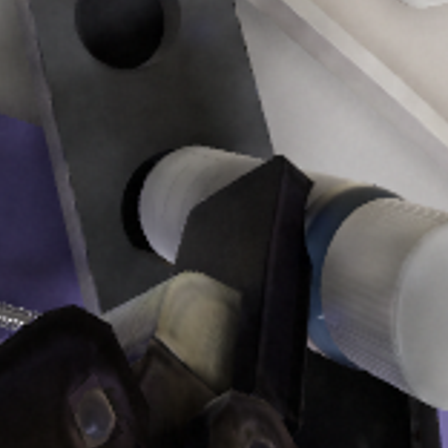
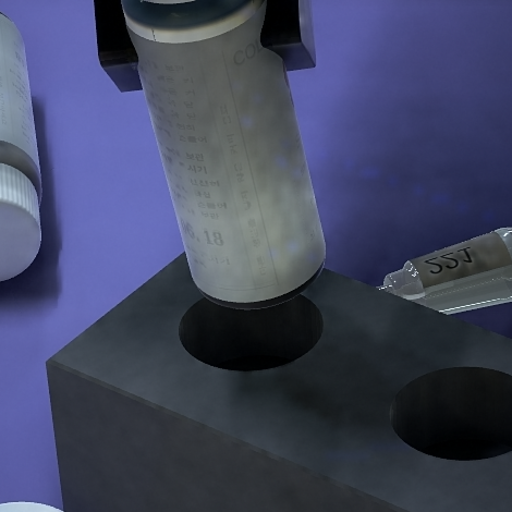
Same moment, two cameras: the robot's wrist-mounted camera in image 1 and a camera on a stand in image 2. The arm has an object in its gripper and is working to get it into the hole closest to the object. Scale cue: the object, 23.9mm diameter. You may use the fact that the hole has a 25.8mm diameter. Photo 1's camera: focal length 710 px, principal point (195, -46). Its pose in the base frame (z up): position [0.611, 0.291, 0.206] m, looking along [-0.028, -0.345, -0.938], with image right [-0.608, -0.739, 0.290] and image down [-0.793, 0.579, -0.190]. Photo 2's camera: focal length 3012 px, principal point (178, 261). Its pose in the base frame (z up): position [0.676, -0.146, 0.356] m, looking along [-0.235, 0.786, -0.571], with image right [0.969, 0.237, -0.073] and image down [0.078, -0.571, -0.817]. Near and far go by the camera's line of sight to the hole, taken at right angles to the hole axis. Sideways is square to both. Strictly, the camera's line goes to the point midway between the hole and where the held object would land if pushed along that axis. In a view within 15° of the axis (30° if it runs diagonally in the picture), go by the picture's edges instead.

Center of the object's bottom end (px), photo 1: (188, 202)
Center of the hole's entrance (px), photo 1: (176, 206)
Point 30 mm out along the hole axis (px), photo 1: (218, 229)
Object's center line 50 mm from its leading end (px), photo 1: (324, 257)
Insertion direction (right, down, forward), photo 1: [-0.29, 0.19, 0.94]
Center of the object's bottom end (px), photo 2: (261, 270)
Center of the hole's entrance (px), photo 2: (250, 327)
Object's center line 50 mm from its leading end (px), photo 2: (204, 37)
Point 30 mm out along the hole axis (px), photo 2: (240, 186)
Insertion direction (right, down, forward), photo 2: [0.07, 0.82, 0.57]
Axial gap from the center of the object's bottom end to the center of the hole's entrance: 13.3 mm
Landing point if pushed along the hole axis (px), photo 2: (265, 331)
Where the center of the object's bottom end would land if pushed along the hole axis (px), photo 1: (172, 194)
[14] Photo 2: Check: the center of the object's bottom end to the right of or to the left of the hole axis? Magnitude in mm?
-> Right, 2.5 mm
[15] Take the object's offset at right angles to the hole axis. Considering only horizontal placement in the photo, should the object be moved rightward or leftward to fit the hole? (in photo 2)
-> It should be moved leftward.
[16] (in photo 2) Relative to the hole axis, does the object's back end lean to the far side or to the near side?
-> Near side
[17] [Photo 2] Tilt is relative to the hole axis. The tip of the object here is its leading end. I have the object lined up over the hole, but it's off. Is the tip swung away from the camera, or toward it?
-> Away from the camera.
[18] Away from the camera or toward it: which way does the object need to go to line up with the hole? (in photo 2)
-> away
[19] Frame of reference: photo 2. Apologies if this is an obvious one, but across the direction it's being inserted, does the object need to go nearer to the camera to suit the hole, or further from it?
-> further
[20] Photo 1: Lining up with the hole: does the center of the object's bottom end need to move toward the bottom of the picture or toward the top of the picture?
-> Down
